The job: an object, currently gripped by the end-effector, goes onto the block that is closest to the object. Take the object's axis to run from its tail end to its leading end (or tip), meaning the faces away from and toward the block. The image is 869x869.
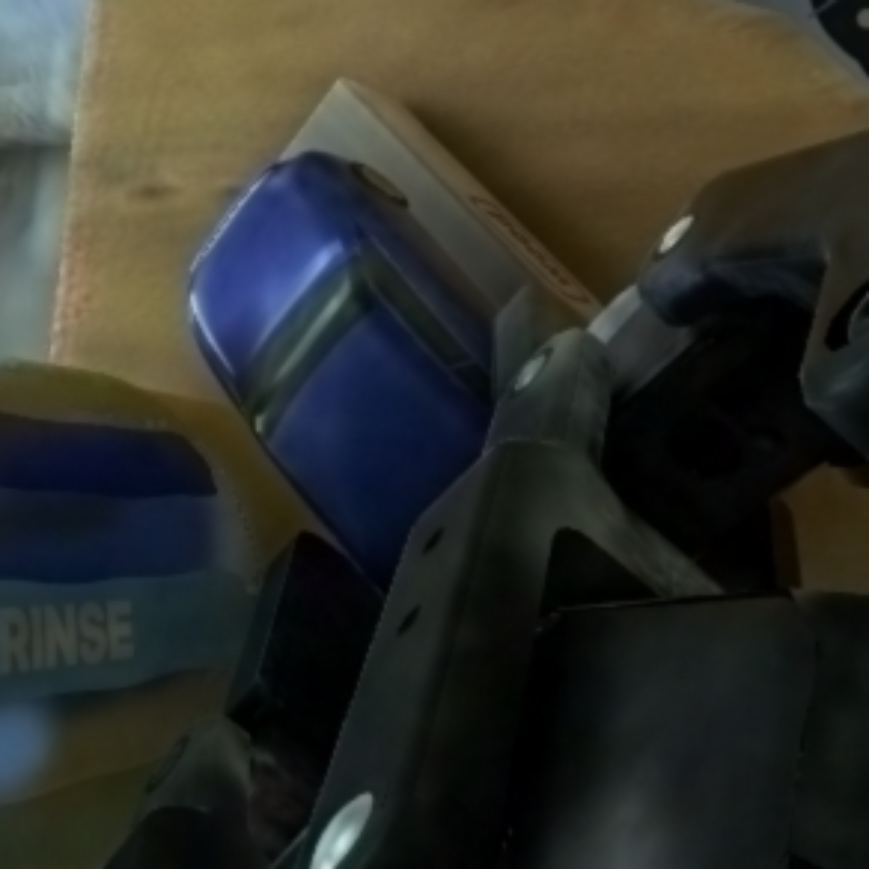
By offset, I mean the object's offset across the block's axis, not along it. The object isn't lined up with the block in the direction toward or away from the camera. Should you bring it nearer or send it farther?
Farther
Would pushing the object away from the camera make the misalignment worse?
No
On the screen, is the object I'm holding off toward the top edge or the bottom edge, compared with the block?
bottom
